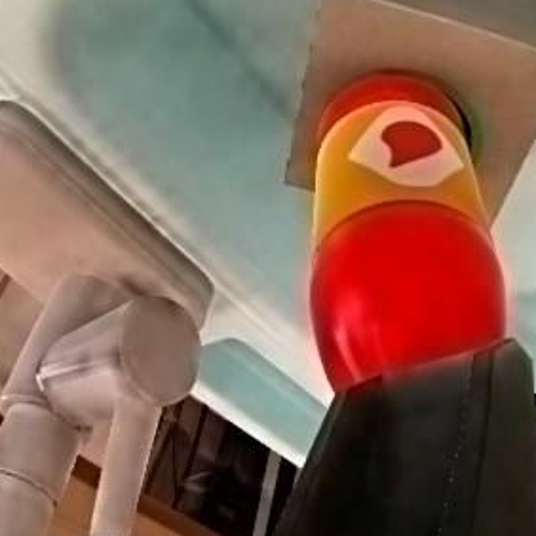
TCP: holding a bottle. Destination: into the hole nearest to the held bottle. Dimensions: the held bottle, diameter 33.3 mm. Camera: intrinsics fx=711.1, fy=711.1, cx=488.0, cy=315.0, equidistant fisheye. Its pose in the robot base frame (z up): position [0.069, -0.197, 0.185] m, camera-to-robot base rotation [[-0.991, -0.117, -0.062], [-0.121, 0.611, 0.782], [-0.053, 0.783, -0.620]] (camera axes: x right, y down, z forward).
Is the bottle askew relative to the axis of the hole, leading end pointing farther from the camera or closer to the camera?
Farther

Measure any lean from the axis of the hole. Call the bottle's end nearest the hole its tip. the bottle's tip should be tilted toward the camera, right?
yes

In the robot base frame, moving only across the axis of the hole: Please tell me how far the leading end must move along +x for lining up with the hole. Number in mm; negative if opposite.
-1.7

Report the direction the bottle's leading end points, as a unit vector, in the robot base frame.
[0.20, 0.15, -0.97]

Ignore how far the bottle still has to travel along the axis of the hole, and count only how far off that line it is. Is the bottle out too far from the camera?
No

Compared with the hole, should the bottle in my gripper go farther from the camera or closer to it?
It should go farther from the camera.

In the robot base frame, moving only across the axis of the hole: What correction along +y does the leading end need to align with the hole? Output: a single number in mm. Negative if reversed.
3.2

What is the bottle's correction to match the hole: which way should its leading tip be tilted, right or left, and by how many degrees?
Right, 10 degrees

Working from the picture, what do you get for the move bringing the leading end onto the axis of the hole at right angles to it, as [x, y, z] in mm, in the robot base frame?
[-1.7, 3.2, 0.0]

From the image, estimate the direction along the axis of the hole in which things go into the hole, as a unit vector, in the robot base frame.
[0.00, 0.00, -1.00]

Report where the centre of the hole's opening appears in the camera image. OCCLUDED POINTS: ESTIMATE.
(400, 137)

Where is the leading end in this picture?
(390, 138)

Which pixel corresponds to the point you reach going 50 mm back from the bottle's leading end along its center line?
(405, 282)

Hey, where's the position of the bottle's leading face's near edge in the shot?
(404, 73)

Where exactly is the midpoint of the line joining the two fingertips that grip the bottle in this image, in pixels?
(493, 422)

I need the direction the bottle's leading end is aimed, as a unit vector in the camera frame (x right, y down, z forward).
[-0.16, -0.69, 0.70]

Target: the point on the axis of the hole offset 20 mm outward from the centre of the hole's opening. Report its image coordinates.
(386, 193)

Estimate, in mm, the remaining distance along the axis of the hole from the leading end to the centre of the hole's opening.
4.8 mm

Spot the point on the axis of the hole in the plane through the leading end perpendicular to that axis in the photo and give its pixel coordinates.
(397, 149)

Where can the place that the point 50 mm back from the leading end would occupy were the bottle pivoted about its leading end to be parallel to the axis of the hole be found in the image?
(349, 308)

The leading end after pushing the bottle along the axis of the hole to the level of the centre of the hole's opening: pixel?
(393, 125)
